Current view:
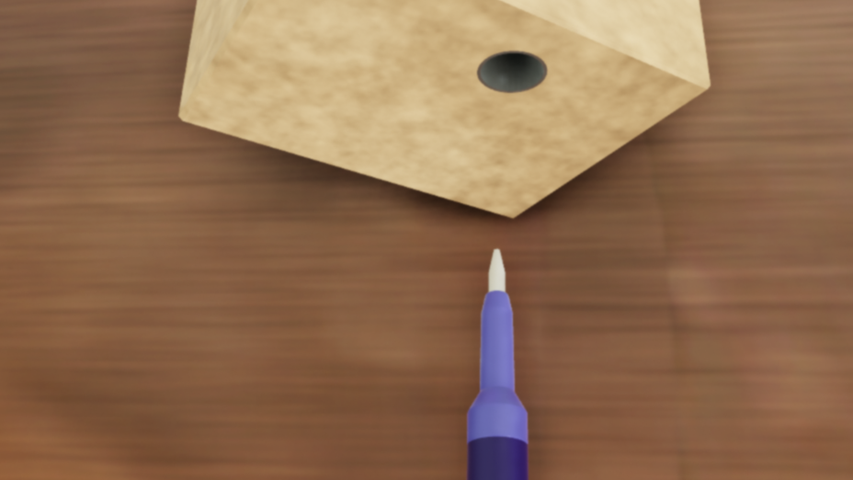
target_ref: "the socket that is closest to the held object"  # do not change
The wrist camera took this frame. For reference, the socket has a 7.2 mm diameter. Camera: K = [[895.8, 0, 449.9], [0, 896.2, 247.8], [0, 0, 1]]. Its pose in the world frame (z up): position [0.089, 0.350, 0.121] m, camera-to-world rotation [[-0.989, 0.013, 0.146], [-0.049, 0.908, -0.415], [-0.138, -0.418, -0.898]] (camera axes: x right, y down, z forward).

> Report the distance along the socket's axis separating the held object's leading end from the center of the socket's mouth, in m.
0.0237 m
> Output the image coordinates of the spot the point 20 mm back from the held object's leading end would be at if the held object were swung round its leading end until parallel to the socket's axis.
(499, 452)
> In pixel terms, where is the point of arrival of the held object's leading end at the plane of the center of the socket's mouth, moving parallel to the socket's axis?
(494, 55)
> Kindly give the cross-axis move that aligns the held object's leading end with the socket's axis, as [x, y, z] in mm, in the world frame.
[-1.7, -0.1, -3.3]
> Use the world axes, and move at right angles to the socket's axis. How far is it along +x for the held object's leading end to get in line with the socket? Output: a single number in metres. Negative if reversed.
-0.0017
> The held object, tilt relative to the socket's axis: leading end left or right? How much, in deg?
0°
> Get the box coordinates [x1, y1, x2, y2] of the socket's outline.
[480, 53, 543, 90]
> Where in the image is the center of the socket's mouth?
(512, 72)
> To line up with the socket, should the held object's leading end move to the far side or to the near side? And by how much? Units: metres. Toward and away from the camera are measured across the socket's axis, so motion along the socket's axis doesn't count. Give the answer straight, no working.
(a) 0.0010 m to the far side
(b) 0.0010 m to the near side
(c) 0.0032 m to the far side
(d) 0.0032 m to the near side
c
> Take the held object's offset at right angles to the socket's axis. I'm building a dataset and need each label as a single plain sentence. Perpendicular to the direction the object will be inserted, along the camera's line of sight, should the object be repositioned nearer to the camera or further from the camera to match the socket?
It should be repositioned further from the camera.
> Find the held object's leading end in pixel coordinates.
(496, 250)
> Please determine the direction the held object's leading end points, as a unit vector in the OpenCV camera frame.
[0.02, -0.86, 0.51]
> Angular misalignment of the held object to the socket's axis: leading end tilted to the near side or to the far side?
far side
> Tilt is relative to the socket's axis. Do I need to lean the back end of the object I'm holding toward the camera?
No.
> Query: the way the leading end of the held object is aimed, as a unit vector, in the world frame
[0.04, -0.99, -0.10]
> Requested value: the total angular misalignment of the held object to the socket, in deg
6°
